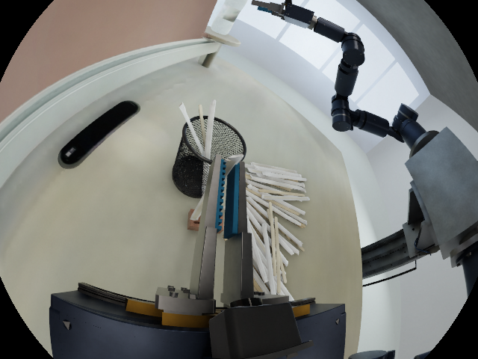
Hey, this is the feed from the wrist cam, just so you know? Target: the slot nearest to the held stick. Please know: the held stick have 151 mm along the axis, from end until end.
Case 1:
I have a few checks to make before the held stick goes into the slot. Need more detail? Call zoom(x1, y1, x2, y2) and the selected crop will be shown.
zoom(150, 150, 250, 250)
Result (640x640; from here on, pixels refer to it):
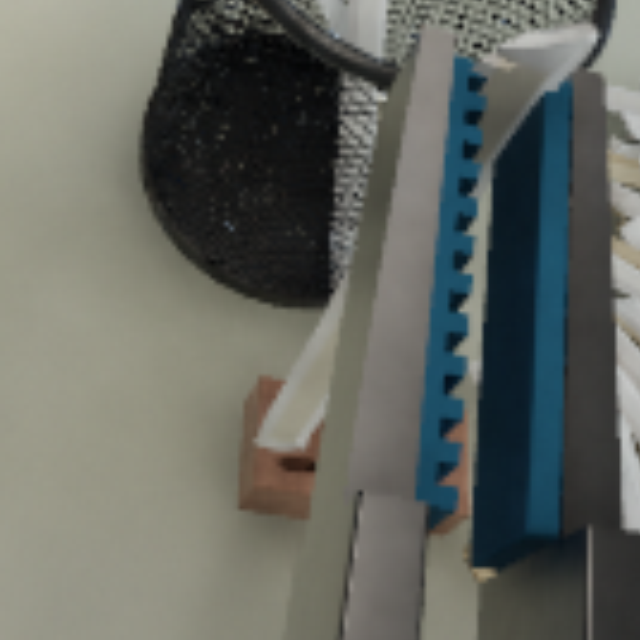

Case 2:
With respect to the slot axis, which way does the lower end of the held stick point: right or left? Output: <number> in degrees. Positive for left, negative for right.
-4

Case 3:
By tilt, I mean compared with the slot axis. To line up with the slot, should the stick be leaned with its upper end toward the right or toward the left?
Its upper end should be leaned toward the right.

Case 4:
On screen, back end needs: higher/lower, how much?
Higher, 6°

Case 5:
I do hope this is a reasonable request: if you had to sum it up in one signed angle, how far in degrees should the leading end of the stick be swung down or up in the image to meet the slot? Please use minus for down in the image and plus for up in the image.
-6°

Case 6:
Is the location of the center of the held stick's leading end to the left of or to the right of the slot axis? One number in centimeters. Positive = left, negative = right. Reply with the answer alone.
0.71

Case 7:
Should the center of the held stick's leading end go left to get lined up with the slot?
No
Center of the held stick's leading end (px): [278, 445]
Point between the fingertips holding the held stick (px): [488, 101]
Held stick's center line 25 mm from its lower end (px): [300, 410]
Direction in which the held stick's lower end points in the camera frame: [-0.39, 0.46, 0.80]
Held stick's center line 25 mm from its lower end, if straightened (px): [311, 399]
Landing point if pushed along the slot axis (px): [267, 460]
